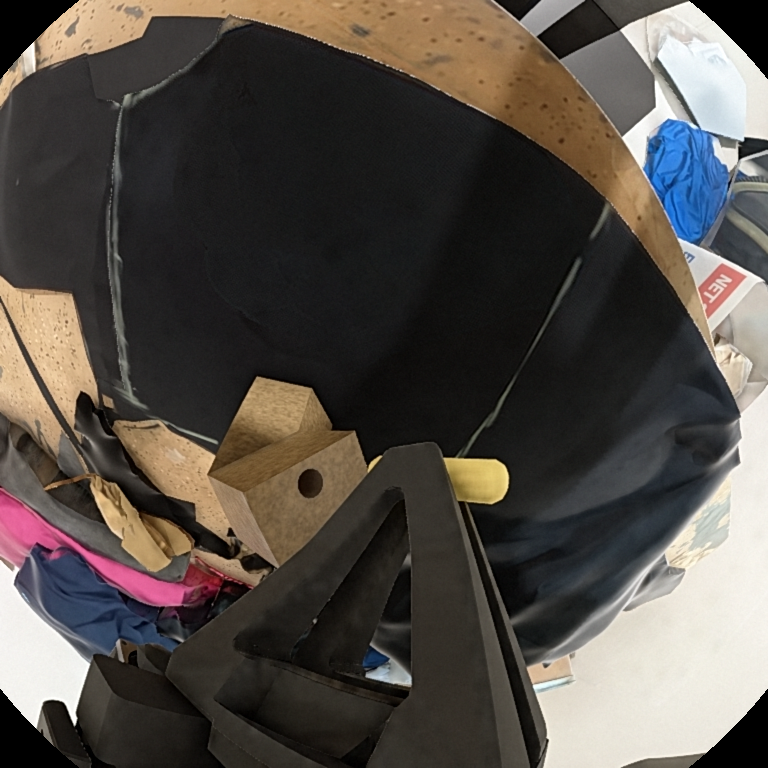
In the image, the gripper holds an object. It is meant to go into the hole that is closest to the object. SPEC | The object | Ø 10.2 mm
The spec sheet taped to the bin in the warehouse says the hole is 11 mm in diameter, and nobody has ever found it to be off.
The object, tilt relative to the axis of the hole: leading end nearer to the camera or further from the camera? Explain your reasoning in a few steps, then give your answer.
Leading end at [373, 471]
30 mm back along its center line: [469, 480]
If it were straight, that would be at [462, 479]
The difference has a component of 7.7 px further from the camera
At about 2.14 px/mm, that's 7.7 / 2.14 = 3.6 mm
Its back end leans asin(3.6 / 30) = 7° that way, so its leading end points nearer to the camera
=> Nearer
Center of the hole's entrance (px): [310, 483]
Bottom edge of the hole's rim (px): [308, 498]
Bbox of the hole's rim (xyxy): [297, 468, 323, 498]
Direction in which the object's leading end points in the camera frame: [-0.79, 0.07, 0.61]
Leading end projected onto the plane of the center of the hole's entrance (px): [312, 463]
